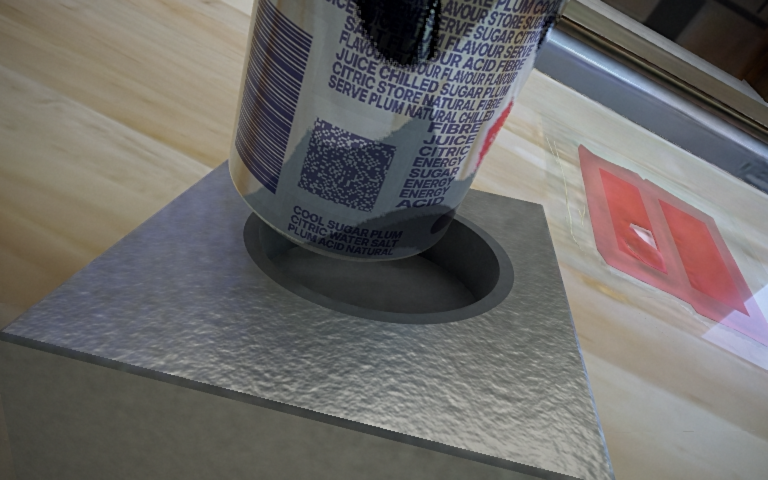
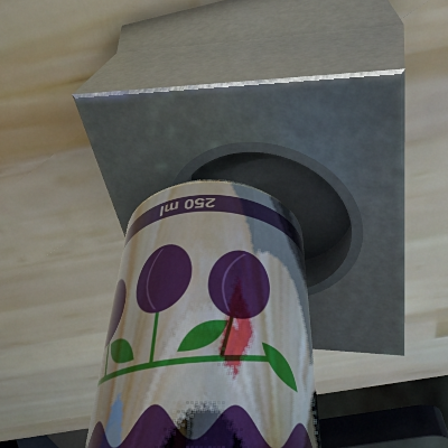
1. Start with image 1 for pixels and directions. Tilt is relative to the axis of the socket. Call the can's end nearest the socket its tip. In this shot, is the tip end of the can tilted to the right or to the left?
It's tilted to the left.
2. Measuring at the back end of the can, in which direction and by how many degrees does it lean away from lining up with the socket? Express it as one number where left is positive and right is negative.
-9°
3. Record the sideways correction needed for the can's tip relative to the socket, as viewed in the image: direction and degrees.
Right, 9°
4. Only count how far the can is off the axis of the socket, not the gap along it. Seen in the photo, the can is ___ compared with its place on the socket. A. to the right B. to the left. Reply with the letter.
B
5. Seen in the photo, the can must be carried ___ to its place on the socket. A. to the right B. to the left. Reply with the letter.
A
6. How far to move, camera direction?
6.8 mm toward the camera.
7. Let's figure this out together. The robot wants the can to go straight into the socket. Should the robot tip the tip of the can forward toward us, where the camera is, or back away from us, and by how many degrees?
Forward toward us, 14 degrees.
